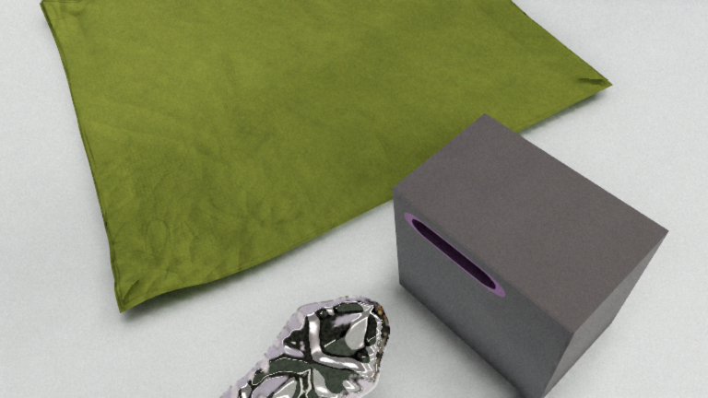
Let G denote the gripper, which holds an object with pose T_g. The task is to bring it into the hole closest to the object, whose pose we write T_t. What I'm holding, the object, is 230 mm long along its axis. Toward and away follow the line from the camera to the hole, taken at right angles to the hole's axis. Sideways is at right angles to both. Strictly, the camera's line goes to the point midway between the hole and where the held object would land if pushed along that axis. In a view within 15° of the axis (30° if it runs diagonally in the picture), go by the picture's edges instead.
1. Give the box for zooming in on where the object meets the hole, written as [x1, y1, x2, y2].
[240, 68, 570, 398]
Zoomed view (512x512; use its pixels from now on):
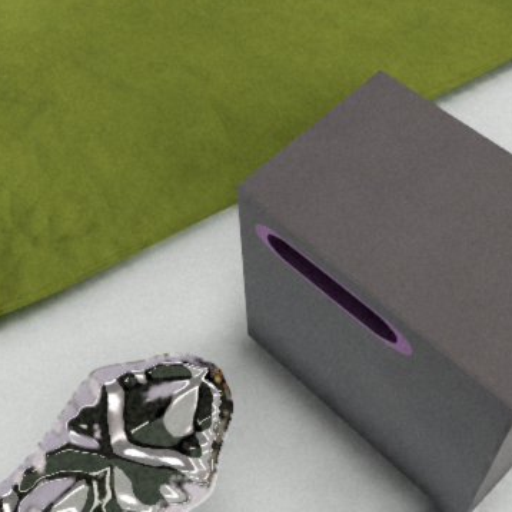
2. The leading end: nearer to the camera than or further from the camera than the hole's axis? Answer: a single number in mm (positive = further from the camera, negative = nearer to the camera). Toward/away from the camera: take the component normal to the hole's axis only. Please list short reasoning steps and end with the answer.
Leading end at [216, 367], hole at [329, 286]
Gap along the axis ≈ 22.2 mm
Pushed straight in, it lands at [318, 276]
Its miss has a component of 1.0 px further from the camera
Scale that way ≈ 2.51 px/mm
Offset = 1.0 / 2.51 = 0.4 mm
Final answer: 0.4
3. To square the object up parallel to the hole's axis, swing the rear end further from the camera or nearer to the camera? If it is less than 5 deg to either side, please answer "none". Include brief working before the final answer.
If it were straight, the object would be seen about 75° from end-on
It's seen about 77° from end-on
Its rear end leans 77 - 75 = 2° further from the camera, so its leading end points nearer to the camera
Final answer: none
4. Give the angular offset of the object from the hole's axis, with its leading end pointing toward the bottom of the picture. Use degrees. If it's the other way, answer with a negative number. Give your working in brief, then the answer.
Leading end at [216, 367]
20 mm back along its center line: [116, 461]
If it were straight, that would be at [114, 458]
The difference has a component of 2.7 px toward the bottom of the picture
At about 7.13 px/mm, that's 2.7 / 7.13 = 0.4 mm
Its rear end leans asin(0.4 / 20) = 1° that way, so its leading end points toward the top of the picture
Final answer: -1
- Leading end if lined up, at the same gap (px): [227, 378]
